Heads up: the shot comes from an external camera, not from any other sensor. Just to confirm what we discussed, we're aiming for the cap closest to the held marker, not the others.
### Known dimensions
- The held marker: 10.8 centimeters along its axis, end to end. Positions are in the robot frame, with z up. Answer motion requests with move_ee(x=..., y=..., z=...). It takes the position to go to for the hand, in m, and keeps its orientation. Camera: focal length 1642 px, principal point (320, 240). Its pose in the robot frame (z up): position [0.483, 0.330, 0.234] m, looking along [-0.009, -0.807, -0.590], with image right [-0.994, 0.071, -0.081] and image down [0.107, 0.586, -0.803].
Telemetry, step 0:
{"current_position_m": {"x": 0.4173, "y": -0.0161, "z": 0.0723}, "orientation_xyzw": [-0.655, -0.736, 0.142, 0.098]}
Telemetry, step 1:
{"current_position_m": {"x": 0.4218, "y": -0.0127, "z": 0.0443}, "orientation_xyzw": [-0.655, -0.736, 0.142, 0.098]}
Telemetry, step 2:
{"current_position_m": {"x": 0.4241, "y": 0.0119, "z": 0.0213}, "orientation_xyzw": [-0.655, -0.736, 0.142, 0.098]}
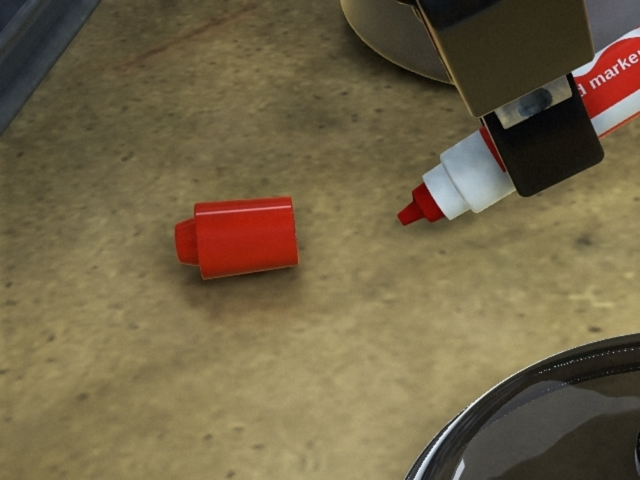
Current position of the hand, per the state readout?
{"x": 0.4241, "y": 0.0119, "z": 0.0213}
